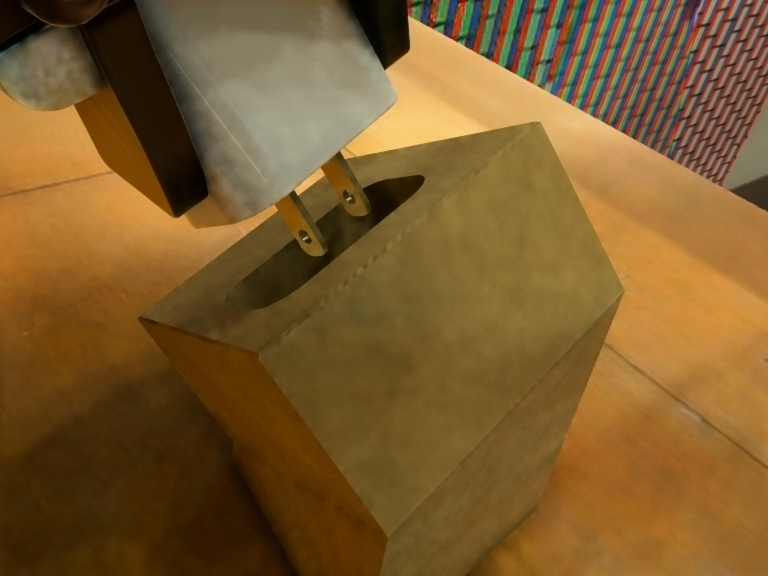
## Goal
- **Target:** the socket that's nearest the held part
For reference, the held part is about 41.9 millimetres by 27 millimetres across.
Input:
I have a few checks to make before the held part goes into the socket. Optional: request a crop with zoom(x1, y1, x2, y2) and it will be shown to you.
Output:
zoom(160, 0, 600, 440)
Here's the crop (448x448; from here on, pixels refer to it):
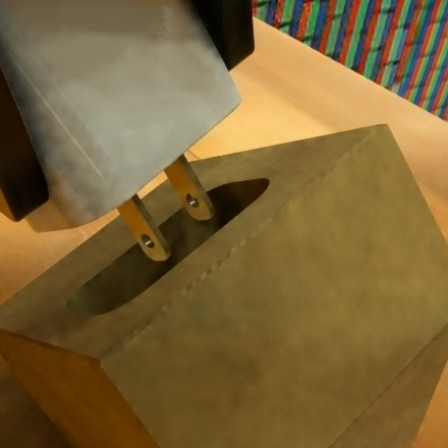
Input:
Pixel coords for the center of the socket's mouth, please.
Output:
[166, 243]
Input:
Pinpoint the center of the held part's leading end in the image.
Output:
[185, 238]
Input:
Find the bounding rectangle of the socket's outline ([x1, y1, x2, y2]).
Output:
[65, 178, 269, 315]
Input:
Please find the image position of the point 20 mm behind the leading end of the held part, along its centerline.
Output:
[127, 144]
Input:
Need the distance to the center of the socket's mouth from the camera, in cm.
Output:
15.3 cm
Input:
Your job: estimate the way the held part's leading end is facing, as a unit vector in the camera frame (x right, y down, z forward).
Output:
[0.47, 0.79, 0.40]
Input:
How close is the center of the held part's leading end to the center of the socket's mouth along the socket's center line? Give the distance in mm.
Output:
0 mm
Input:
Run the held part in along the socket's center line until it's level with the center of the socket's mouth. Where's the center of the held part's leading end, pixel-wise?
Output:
[186, 239]
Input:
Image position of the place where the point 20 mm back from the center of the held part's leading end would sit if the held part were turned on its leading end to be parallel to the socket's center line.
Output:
[125, 144]
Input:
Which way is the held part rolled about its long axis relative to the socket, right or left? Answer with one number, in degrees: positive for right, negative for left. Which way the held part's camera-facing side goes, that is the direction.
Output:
9
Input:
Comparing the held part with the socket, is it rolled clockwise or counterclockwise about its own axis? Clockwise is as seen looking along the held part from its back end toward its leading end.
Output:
counterclockwise
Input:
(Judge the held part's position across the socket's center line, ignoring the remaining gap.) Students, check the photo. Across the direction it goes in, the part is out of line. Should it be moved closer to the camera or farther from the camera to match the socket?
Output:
Farther
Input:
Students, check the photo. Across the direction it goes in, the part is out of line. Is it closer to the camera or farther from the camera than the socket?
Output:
Closer
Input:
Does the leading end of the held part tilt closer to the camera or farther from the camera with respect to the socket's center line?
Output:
farther
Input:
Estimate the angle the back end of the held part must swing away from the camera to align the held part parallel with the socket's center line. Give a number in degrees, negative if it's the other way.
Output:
3
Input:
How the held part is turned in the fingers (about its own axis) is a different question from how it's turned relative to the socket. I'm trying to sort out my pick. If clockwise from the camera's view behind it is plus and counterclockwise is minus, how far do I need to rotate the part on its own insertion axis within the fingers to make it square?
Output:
9°
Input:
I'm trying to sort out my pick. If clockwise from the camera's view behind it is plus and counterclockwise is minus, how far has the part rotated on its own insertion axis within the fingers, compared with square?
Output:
-9°
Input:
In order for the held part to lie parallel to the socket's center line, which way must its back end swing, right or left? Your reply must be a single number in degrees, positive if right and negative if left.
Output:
-1
